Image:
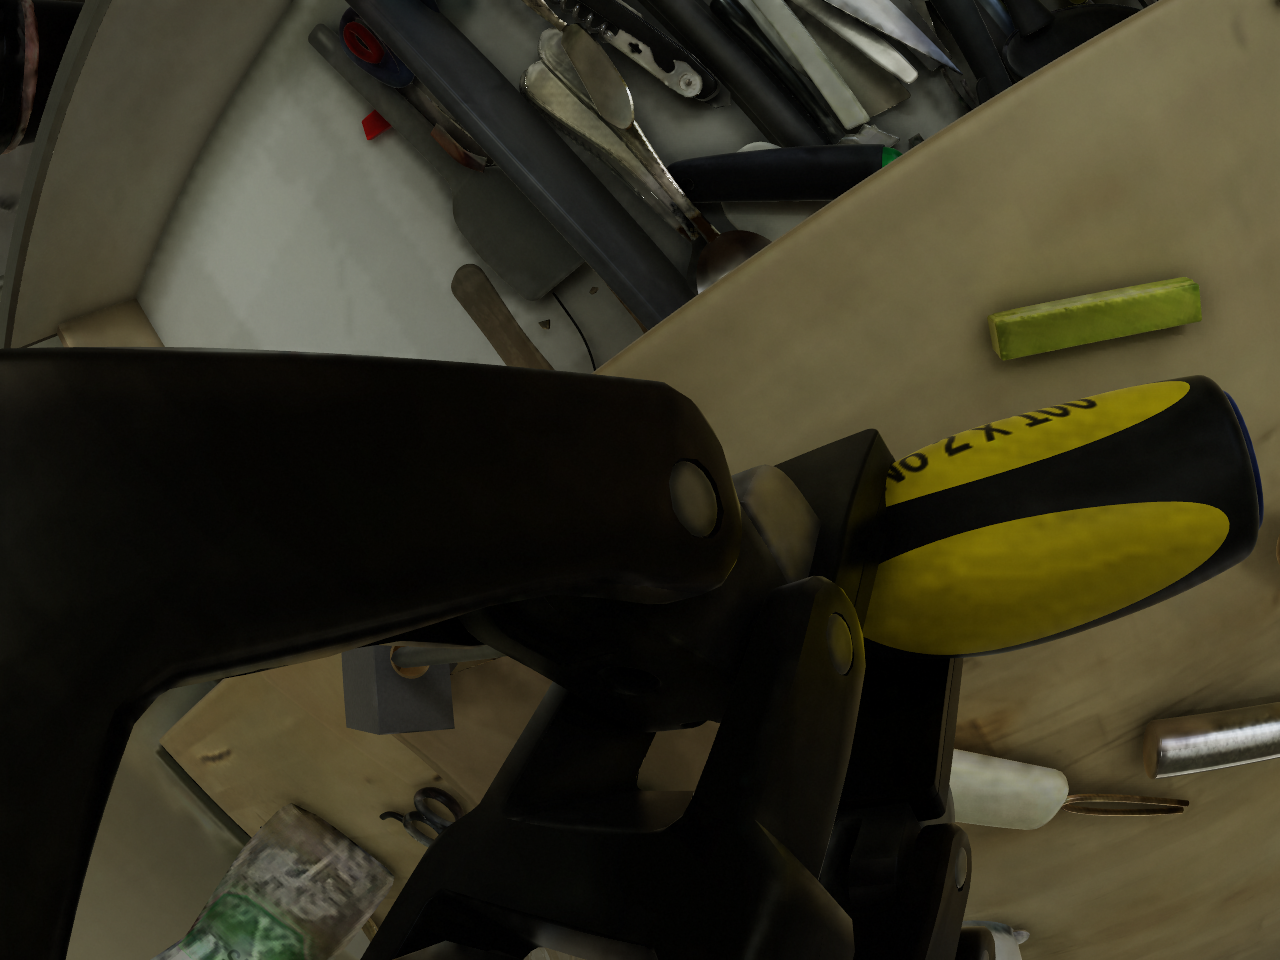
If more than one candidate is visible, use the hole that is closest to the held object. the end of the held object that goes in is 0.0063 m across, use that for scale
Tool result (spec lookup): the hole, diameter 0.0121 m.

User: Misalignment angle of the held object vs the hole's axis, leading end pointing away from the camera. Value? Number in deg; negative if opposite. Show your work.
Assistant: Leading end at (393, 658)
50 mm back along its center line: (484, 646)
If it were straight, that would be at (466, 651)
The difference has a component of 18.5 px away from the camera
At about 3.7 px/mm, that's 18.5 / 3.7 = 5.0 mm
Its rear end leans asin(5.0 / 50) = 6° that way, so its leading end points towards the camera
Answer: -6
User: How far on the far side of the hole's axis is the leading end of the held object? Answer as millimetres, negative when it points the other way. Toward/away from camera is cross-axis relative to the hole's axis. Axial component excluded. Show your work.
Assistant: Leading end at (393, 658), hole at (410, 656)
Gap along the axis ≈ 1.6 mm
Pushed straight in, it lands at (391, 659)
Its miss has a component of 19.4 px towards the camera
Scale that way ≈ 3.0 px/mm
Offset = 19.4 / 3.0 = 6.5 mm
Answer: -6.5
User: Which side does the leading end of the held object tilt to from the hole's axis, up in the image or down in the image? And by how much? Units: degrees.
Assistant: Down, 1°
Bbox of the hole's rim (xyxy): [392, 637, 428, 676]
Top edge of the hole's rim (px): (408, 637)
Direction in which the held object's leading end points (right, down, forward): [-0.73, 0.28, 0.62]
